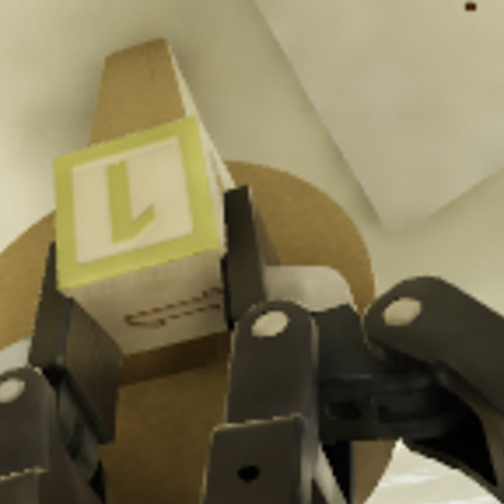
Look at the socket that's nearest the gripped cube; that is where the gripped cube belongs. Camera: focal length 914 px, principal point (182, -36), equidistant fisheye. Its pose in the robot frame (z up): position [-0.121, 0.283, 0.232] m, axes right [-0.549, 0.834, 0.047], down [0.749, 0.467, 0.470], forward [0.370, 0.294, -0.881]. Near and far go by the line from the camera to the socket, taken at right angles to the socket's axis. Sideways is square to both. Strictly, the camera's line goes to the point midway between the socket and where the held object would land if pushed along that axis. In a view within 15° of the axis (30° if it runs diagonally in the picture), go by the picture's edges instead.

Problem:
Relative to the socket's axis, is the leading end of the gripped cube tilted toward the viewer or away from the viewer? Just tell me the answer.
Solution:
Away

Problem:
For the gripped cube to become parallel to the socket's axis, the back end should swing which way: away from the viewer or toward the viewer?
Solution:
Away

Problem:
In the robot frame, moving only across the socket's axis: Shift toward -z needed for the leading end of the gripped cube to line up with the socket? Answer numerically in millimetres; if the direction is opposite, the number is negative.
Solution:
-1.3

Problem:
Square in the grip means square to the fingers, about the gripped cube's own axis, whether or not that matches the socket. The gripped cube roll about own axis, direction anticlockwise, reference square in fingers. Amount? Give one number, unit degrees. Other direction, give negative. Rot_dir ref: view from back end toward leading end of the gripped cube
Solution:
-1

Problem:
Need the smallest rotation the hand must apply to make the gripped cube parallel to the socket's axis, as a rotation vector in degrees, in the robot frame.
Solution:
[9, -7, 0]

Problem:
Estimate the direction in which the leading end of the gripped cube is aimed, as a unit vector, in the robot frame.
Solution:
[0.60, 0.78, -0.19]

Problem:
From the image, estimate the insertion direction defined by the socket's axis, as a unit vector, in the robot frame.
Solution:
[0.61, 0.80, 0.00]

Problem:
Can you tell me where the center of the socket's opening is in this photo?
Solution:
(140, 320)

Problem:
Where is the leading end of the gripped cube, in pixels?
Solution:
(185, 275)

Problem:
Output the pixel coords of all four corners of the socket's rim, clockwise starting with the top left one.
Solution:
(73, 282), (206, 246), (218, 363), (68, 398)

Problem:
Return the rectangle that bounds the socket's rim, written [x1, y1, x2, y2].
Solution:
[68, 246, 218, 398]

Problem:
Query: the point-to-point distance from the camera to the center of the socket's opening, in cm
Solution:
19.6 cm

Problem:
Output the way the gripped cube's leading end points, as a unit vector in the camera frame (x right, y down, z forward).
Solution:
[0.31, 0.72, 0.62]

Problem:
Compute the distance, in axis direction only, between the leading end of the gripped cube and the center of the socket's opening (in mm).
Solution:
8.7 mm

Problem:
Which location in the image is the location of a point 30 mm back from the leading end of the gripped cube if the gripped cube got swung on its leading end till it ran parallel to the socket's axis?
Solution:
(131, 172)

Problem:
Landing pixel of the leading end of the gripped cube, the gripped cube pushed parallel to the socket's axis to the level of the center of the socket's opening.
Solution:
(199, 301)
